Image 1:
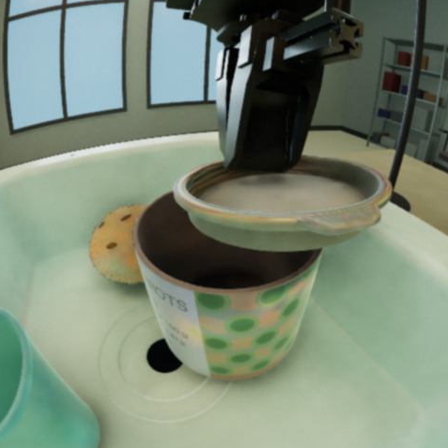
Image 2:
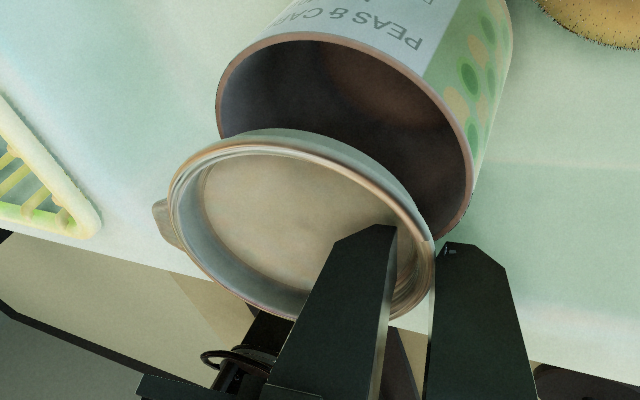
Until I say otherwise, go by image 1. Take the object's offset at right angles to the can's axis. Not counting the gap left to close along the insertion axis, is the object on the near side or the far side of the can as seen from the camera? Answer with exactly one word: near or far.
far
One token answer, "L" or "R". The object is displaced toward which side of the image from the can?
R
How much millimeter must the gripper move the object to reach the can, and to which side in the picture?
17 mm to the left
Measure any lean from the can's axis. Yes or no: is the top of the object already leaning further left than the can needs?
yes
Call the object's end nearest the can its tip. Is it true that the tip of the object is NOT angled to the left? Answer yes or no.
yes
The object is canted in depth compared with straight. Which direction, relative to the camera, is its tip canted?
Toward the camera
